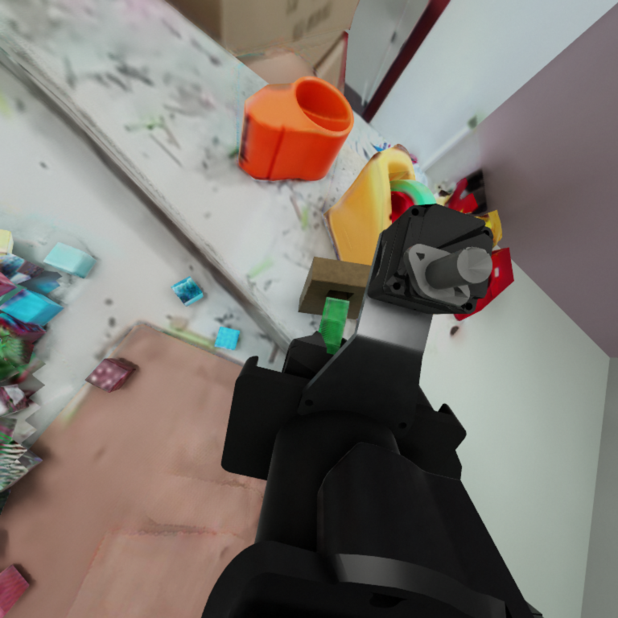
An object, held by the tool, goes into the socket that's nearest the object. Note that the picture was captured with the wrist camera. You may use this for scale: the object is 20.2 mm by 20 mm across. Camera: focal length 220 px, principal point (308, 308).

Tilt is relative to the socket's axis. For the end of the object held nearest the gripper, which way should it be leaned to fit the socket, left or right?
right
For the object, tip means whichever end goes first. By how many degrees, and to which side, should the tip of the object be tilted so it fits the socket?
8° to the left
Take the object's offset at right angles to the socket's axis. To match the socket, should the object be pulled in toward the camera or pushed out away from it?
Pulled in
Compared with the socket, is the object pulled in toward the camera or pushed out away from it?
Pushed out
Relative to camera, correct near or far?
Near
